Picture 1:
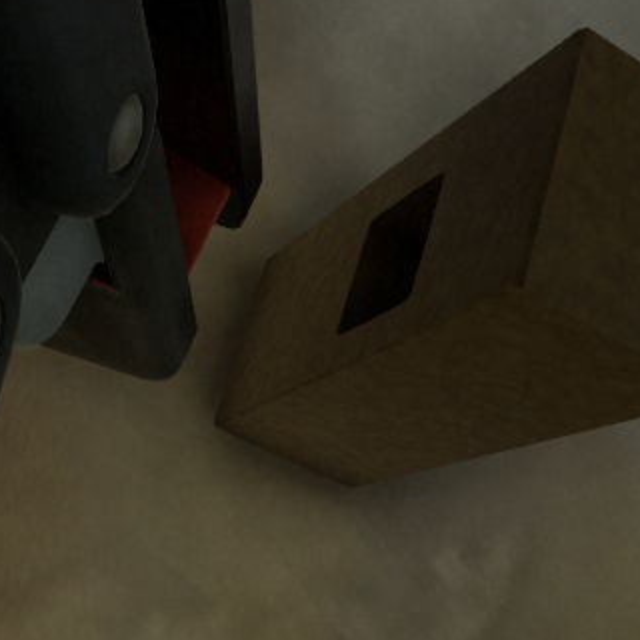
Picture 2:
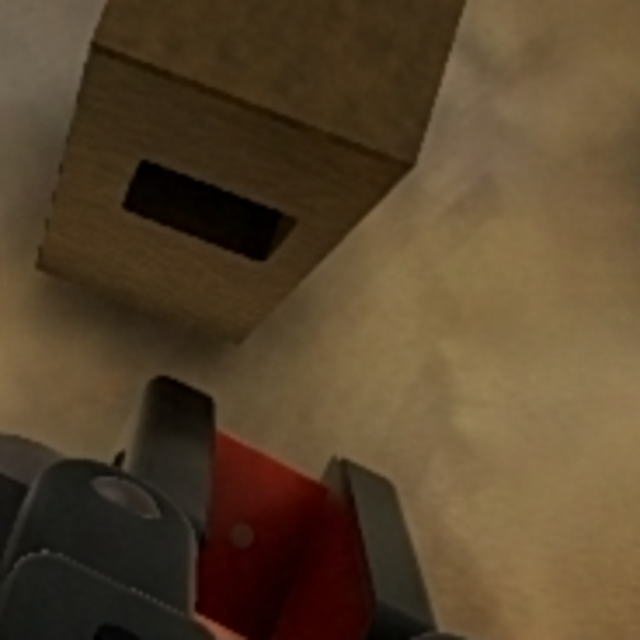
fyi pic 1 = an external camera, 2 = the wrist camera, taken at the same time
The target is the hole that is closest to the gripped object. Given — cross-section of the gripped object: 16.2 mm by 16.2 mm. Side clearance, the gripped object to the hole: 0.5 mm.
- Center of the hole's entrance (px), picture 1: [388, 256]
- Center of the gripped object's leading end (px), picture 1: [184, 258]
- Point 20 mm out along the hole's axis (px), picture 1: [240, 177]
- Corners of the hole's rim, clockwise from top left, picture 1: [371, 219], [447, 168], [409, 299], [334, 338]
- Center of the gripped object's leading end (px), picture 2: [242, 458]
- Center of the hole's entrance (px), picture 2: [205, 213]
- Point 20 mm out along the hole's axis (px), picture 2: [141, 390]
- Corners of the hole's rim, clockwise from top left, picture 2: [140, 157], [301, 219], [264, 264], [119, 208]
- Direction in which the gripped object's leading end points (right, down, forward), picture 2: [0.42, -0.85, 0.34]
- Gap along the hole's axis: 22.5 mm
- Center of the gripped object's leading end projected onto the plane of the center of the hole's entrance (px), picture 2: [308, 255]
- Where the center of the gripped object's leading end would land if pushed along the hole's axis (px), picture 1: [360, 345]
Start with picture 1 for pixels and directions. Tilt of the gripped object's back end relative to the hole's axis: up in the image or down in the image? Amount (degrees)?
Up, 3 degrees
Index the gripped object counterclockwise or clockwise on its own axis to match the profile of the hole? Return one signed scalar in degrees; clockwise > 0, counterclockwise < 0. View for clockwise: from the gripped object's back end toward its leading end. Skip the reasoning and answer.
-11
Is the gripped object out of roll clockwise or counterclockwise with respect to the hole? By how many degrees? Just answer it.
Clockwise, 11 degrees
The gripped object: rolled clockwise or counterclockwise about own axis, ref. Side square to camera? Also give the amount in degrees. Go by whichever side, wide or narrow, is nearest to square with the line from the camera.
Counterclockwise, 15 degrees
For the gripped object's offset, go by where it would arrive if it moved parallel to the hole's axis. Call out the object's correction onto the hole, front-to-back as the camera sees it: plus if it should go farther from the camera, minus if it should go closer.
+5.0 mm
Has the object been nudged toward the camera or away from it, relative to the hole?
Toward it
